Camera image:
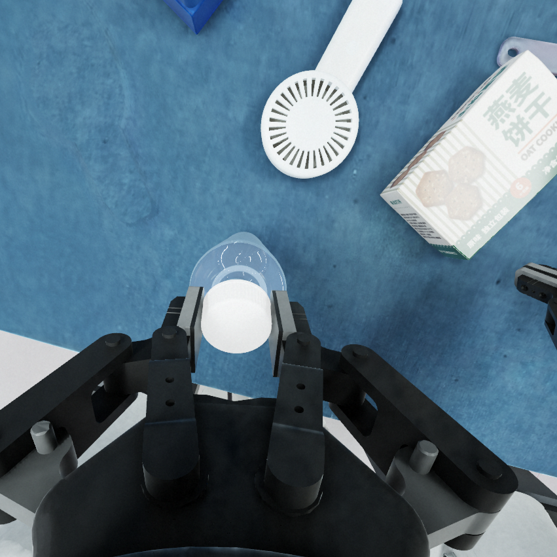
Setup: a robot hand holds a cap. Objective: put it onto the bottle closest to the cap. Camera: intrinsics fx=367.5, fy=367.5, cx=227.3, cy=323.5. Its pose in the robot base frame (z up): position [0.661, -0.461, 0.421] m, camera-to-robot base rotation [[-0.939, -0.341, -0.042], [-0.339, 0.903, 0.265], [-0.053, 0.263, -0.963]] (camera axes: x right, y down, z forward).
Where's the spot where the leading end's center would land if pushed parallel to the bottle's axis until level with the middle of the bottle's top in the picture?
(238, 294)
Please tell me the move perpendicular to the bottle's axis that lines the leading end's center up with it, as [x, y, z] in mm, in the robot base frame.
[-0.1, -0.5, 0.0]
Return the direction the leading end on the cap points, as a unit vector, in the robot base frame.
[0.15, -0.37, -0.92]
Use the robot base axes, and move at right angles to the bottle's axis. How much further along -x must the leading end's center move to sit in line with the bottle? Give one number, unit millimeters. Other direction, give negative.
0.1
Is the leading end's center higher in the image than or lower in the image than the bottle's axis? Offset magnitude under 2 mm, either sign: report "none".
none
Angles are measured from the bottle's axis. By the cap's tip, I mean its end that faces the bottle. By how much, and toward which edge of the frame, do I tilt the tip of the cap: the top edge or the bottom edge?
24° toward the bottom edge
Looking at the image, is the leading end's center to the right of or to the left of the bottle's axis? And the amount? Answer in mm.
0.3 mm left
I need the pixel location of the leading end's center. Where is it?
(236, 308)
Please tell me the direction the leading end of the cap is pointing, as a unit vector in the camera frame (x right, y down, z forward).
[0.03, -0.63, 0.78]
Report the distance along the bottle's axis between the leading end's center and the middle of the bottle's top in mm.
Hard to tell from nearly end-on: roughly 15 to 37 mm. A look from the side would settle it.
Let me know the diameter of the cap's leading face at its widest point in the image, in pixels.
68
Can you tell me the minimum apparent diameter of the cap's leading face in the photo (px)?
55
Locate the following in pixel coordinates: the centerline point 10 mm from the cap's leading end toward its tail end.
(236, 321)
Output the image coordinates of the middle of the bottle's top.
(238, 294)
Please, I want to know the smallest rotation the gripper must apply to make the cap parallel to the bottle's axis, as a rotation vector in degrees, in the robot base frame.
[22, 9, 0]
